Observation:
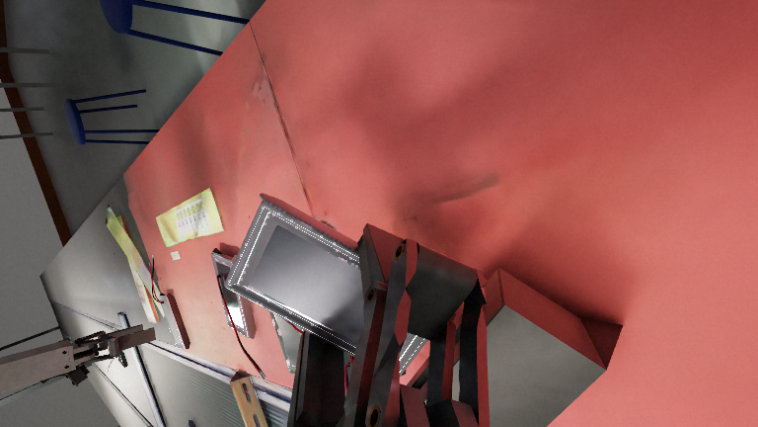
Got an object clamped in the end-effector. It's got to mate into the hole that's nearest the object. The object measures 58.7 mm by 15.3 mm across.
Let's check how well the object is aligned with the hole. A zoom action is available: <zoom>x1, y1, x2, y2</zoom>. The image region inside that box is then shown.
<zoom>220, 17, 630, 427</zoom>
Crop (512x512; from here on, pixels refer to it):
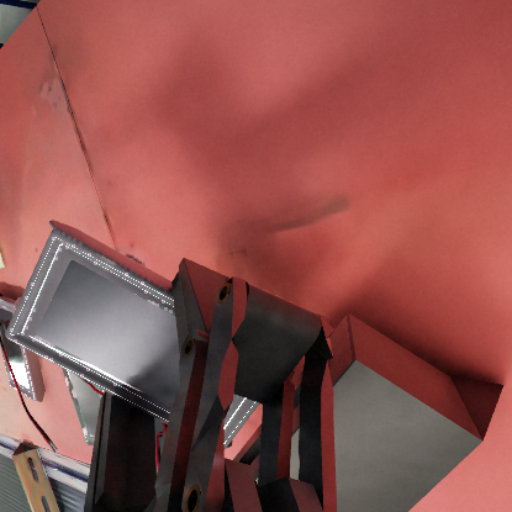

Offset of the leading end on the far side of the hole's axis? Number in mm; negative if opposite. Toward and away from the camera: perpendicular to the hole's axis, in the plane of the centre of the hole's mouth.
0

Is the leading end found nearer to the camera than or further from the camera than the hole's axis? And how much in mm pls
0 mm

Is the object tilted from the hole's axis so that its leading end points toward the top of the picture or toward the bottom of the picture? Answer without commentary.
Up

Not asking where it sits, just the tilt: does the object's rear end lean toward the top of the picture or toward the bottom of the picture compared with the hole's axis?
Down

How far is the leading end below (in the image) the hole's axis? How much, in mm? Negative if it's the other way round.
-10

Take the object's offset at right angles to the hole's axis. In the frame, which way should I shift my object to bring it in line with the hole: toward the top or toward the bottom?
bottom

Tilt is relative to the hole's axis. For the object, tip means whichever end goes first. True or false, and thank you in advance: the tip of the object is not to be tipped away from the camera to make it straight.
True

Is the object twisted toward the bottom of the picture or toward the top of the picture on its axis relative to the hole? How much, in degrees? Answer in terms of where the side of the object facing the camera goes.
Up, 1°

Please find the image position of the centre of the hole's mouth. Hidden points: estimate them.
(267,434)

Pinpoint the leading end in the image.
(262,403)

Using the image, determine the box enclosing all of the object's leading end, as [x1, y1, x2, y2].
[230, 354, 298, 449]

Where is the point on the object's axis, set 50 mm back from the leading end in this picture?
(164,350)

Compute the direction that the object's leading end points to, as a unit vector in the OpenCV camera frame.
[0.87, 0.49, 0.06]

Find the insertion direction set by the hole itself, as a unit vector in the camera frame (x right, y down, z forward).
[0.84, 0.54, -0.09]

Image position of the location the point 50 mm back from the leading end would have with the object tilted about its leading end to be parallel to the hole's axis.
(169,341)
